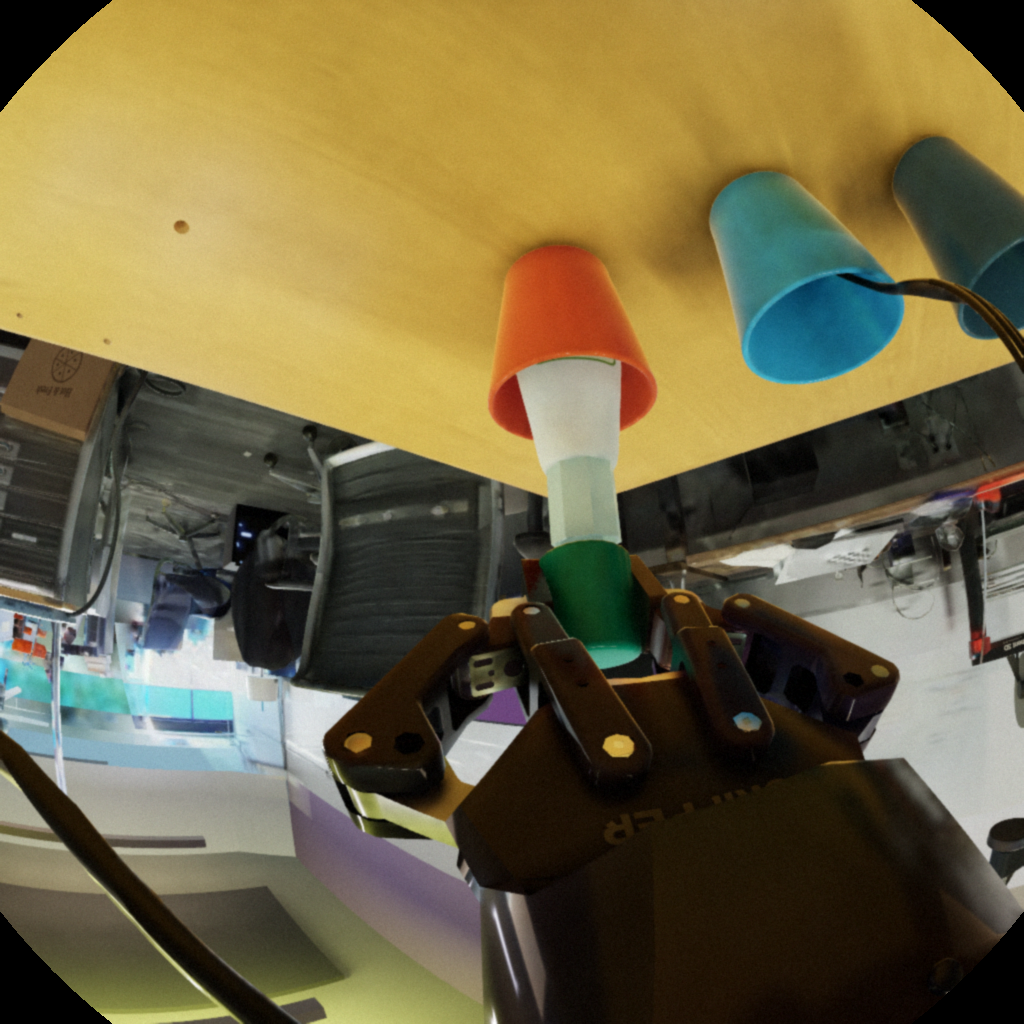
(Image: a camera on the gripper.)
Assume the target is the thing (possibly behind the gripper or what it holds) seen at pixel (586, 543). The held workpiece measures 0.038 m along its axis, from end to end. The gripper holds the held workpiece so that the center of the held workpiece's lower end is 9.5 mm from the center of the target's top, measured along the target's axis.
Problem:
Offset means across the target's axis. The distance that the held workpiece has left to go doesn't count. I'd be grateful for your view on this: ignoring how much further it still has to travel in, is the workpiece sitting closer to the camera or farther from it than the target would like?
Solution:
closer
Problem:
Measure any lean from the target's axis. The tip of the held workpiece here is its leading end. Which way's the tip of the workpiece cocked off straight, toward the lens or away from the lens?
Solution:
Away
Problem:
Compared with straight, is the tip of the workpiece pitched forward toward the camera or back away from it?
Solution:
The tip is pitched back away from the camera.
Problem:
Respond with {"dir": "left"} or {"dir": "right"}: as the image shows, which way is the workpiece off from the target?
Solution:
{"dir": "left"}
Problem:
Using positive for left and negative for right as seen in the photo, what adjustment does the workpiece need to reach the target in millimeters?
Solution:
-1.9 mm
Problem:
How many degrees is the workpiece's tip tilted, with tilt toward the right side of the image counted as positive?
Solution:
-2°
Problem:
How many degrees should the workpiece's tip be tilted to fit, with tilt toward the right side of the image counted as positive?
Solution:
2°
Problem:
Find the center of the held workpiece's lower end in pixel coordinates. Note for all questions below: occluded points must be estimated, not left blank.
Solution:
(583, 560)
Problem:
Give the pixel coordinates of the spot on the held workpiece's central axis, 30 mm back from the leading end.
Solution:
(591, 637)
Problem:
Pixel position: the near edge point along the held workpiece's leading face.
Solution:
(580, 538)
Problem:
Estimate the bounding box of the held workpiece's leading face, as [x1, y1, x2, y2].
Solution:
[537, 537, 629, 579]
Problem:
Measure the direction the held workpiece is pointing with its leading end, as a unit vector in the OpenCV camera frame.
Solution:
[-0.02, -0.84, 0.55]
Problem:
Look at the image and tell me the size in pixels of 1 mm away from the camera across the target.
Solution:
0.6
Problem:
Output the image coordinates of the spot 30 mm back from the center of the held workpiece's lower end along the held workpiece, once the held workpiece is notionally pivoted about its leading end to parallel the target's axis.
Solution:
(589, 641)
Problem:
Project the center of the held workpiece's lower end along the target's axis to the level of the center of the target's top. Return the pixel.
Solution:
(581, 535)
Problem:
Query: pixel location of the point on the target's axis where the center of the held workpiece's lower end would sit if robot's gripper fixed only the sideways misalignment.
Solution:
(588, 566)
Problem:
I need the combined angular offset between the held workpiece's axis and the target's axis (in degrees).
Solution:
15°
